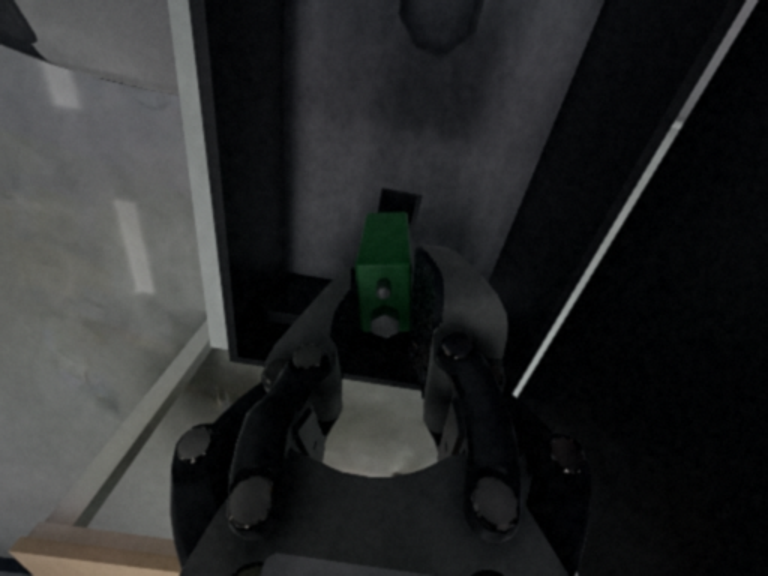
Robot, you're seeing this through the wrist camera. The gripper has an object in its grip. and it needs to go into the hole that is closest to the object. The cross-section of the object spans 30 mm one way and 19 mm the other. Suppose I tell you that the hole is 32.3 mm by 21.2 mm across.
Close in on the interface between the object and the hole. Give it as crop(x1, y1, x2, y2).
crop(300, 160, 490, 350)
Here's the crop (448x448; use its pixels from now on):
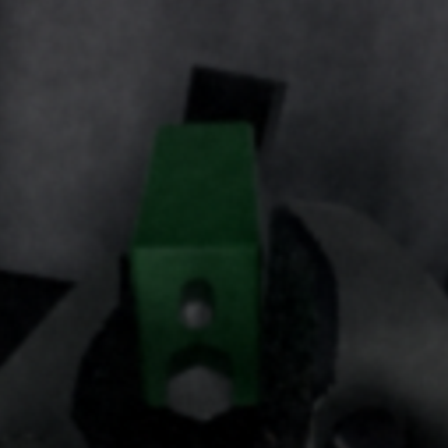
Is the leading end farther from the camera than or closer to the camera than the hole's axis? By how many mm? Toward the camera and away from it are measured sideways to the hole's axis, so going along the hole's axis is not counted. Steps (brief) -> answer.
Leading end at (206, 192), hole at (226, 144)
Gap along the axis ≈ 20.6 mm
Pushed straight in, it lands at (209, 154)
Its miss has a component of 11.2 px farther from the camera
Scale that way ≈ 4.22 px/mm
Offset = 11.2 / 4.22 = 2.7 mm
So: 2.7 mm farther
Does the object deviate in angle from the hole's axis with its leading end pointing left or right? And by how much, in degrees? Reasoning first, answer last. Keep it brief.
Leading end at (206, 192)
50 mm back along its center line: (199, 333)
If it were straight, that would be at (195, 333)
The difference has a component of 3.4 px right
At about 6.66 px/mm, that's 3.4 / 6.66 = 0.5 mm
Its back end leans asin(0.5 / 50) = 1° that way, so its leading end points left
So: 1 degree left
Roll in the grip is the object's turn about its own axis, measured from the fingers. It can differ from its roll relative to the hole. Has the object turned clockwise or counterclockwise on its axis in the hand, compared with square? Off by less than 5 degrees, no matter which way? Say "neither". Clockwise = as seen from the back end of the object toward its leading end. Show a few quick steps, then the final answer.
Across its leading end, its midline runs from (160, 193) to (252, 191)
Square in the fingers, that would run from (160, 192) to (252, 192)
So it's rolled about 2° counterclockwise
So: neither
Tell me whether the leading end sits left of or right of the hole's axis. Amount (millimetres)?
3.7 mm left
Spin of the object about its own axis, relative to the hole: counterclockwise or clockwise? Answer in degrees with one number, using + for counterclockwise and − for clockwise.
+12
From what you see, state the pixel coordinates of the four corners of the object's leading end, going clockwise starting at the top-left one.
(155, 122), (252, 120), (252, 256), (164, 258)
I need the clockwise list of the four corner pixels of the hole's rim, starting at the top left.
(191, 63), (289, 82), (256, 216), (168, 200)
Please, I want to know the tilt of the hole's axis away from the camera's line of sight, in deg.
21
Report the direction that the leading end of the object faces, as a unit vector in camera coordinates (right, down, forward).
[0.03, -0.54, 0.84]
